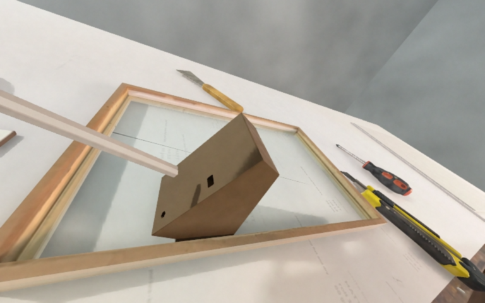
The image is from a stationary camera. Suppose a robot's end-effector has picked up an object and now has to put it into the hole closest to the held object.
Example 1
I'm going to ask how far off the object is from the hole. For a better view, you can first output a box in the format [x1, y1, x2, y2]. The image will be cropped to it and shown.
[130, 140, 240, 250]
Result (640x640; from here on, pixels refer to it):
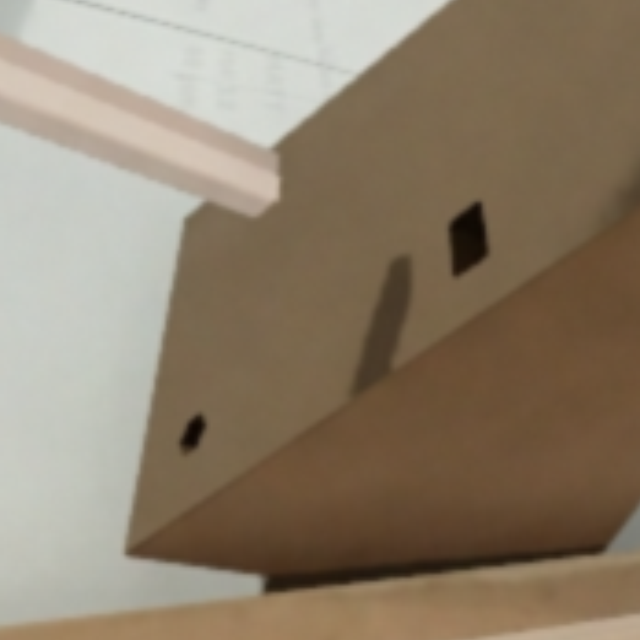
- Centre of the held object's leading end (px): (268, 185)
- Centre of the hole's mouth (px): (467, 238)
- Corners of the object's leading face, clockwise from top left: (260, 171), (283, 151), (277, 201), (254, 221)
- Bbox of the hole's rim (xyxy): [448, 198, 488, 280]
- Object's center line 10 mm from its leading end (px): (149, 137)
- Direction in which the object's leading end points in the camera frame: [0.63, 0.45, 0.64]
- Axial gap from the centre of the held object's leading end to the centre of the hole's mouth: 14.4 mm
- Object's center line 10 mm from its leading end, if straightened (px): (153, 132)
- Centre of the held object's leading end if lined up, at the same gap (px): (332, 169)
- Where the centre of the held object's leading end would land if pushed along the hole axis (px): (403, 248)
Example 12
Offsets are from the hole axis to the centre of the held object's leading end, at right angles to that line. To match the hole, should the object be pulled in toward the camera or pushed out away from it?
Pulled in
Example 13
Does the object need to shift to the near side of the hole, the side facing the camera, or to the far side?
near
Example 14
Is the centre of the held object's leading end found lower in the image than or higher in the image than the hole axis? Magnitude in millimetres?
3.2 mm lower
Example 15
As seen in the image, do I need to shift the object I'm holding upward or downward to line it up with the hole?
upward
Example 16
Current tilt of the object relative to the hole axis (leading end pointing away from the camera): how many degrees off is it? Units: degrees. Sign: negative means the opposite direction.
-2
